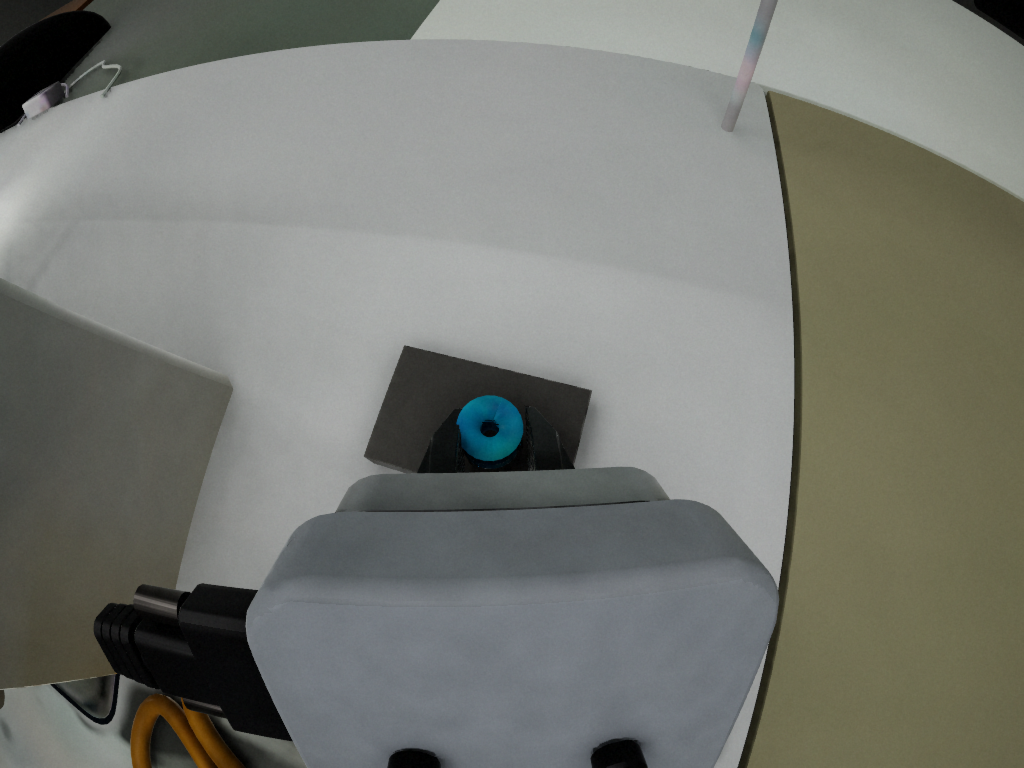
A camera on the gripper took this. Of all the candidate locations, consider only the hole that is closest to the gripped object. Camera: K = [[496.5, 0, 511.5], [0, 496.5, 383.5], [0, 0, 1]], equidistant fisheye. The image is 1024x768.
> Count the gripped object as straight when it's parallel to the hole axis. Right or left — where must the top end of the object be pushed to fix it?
It must be pushed to the left.
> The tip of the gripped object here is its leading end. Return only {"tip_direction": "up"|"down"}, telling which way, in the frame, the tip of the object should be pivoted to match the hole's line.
{"tip_direction": "down"}
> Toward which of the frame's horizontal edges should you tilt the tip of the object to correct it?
Toward the bottom edge
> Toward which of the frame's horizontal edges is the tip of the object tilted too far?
Toward the top edge
